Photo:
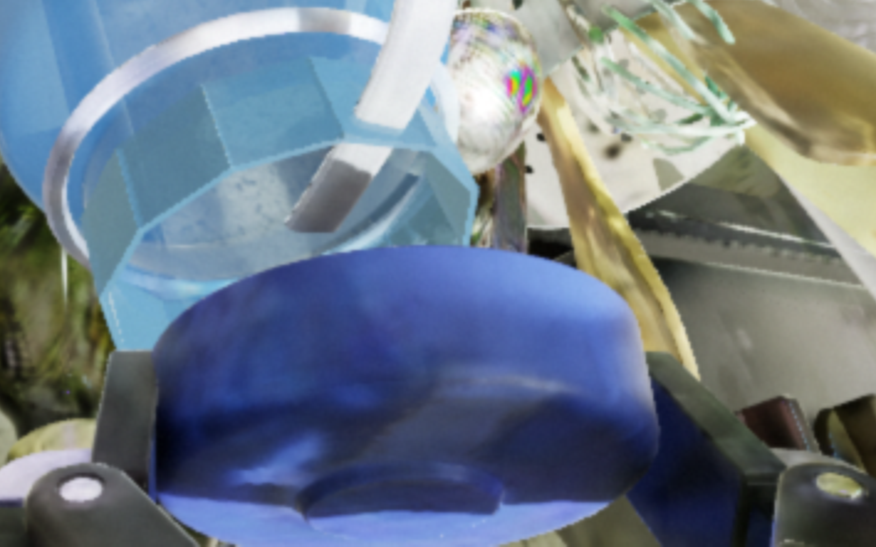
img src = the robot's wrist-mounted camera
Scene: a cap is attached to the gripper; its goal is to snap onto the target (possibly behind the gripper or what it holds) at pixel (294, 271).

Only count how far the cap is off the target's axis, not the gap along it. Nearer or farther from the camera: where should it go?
farther

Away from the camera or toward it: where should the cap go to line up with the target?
Away from it

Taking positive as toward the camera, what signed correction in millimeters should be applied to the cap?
-3 mm

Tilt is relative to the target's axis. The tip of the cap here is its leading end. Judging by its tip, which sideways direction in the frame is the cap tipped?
Right

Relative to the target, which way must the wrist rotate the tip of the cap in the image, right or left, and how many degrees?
Left, 16 degrees

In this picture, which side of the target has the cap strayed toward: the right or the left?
It has strayed toward the right.

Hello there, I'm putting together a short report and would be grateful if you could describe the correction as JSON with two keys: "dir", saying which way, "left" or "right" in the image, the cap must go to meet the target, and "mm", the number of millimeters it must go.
{"dir": "left", "mm": 9}
